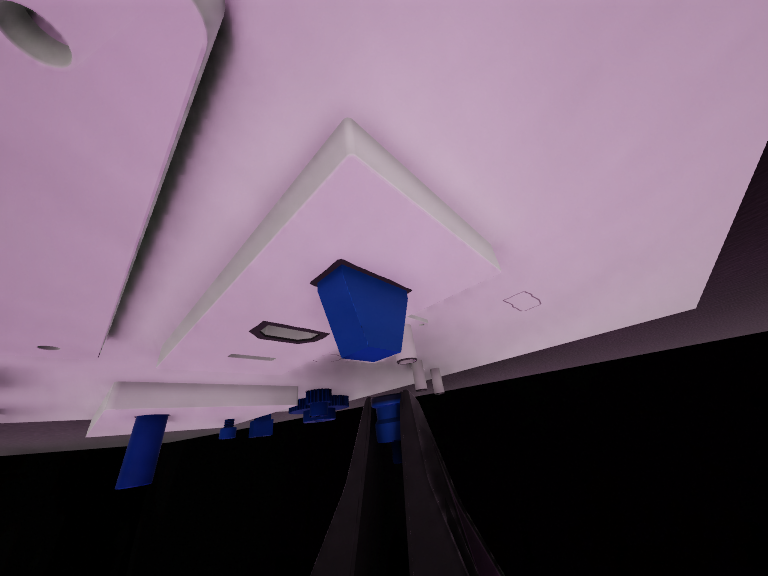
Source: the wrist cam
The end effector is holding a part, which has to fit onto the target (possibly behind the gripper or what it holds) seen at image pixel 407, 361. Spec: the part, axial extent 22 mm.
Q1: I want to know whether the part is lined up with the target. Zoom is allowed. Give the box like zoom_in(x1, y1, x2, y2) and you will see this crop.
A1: zoom_in(290, 330, 460, 500)
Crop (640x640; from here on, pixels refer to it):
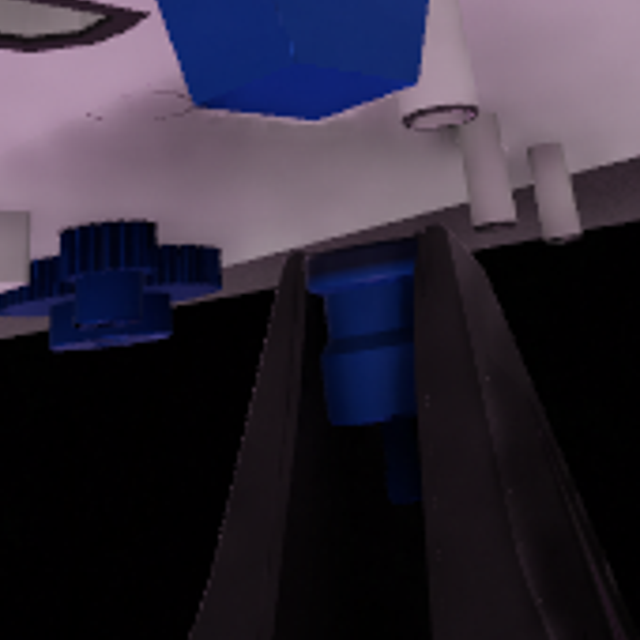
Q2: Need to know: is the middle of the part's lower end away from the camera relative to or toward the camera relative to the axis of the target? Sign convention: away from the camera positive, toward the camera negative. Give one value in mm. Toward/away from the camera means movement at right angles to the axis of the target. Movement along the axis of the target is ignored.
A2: -0.7
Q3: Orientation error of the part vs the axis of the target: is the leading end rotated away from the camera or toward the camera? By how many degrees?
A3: 4 degrees toward
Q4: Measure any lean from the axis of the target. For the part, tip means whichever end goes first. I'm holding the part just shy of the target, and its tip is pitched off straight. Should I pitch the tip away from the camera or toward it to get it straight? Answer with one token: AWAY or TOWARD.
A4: AWAY
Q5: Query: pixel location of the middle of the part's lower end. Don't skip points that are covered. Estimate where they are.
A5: (370, 246)
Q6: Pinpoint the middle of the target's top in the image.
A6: (441, 120)
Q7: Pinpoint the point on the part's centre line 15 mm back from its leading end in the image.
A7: (395, 417)
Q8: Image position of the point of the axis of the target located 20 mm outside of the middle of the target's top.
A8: (474, 328)
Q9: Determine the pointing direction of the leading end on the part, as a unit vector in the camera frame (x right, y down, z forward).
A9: [-0.15, -0.89, 0.43]
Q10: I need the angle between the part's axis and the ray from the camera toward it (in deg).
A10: 87
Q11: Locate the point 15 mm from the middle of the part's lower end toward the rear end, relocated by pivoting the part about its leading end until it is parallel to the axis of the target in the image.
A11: (391, 418)
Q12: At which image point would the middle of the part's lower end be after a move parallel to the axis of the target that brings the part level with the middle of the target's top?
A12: (356, 130)
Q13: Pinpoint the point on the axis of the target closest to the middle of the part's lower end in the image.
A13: (459, 234)
